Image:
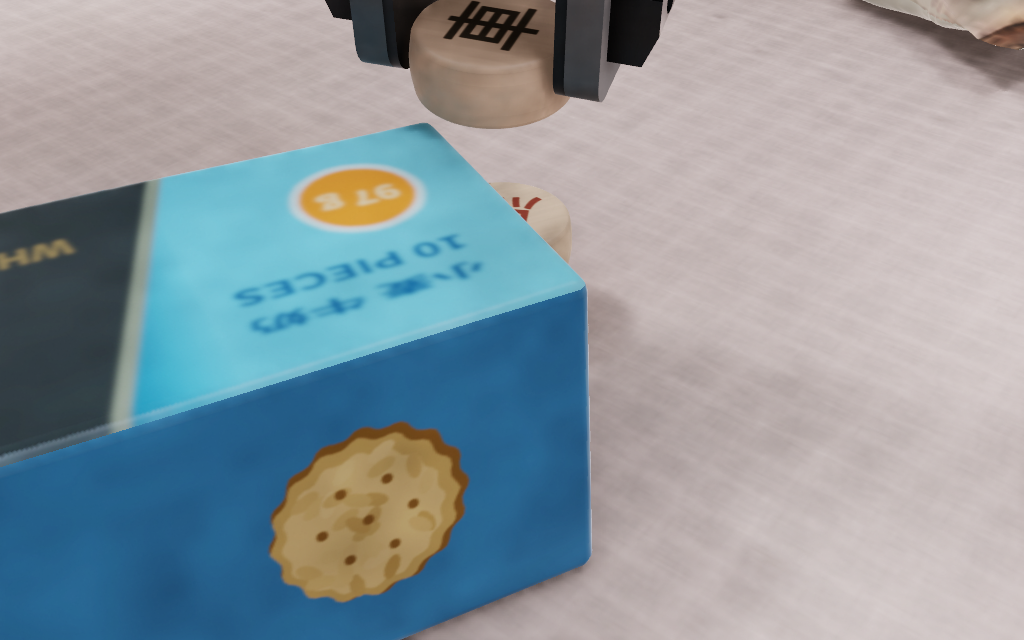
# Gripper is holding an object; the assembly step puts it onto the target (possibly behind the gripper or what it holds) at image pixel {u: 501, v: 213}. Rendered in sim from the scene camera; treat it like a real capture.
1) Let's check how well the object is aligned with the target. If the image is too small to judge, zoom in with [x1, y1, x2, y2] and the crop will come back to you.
[230, 0, 810, 580]
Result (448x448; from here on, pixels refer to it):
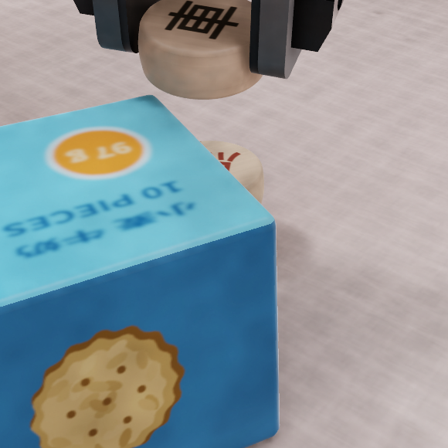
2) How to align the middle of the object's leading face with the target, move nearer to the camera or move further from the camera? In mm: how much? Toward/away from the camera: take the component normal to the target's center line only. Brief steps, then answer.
Lower end at (204, 67), target at (210, 165)
Gap along the axis ≈ 30.1 mm
Pushed straight on, it lands at (204, 195)
Its miss has a component of 30.6 px nearer to the camera
Scale that way ≈ 2.38 px/mm
Offset = 30.6 / 2.38 = 12.9 mm
Final answer: 12.9 mm further
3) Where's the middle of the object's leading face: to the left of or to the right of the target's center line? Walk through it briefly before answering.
Lower end at (204, 67), target at (210, 165)
Gap along the axis ≈ 30.1 mm
Pushed straight on, it lands at (204, 195)
Its miss has a component of 5.6 px to the left
Scale that way ≈ 4.47 px/mm
Offset = 5.6 / 4.47 = 1.3 mm
Final answer: left
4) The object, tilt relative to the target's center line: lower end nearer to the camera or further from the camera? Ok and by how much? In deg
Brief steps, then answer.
If it were straight, the object would be seen about 65° from end-on
It's seen about 59° from end-on
Its rear end leans 65 - 59 = 6° nearer to the camera, so its lower end points further from the camera
Final answer: 6° further
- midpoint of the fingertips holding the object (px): (207, 8)
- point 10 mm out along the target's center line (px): (210, 126)
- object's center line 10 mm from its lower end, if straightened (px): (204, 19)
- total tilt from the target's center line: 7°
